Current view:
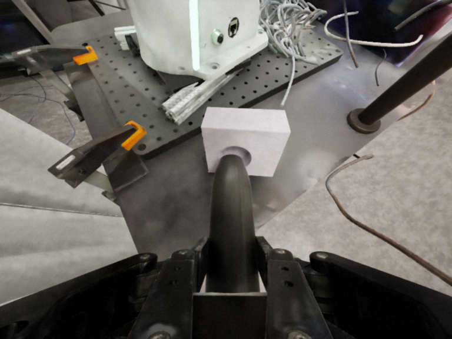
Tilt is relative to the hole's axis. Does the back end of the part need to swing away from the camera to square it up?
No
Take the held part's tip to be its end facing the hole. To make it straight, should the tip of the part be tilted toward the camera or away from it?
The tip should be tilted 8° away from the camera.
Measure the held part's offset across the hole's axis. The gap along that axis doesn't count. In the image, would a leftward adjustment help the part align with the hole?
No
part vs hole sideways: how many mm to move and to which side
4.0 mm, right
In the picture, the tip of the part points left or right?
left
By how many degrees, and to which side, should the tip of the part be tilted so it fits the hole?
5° to the right
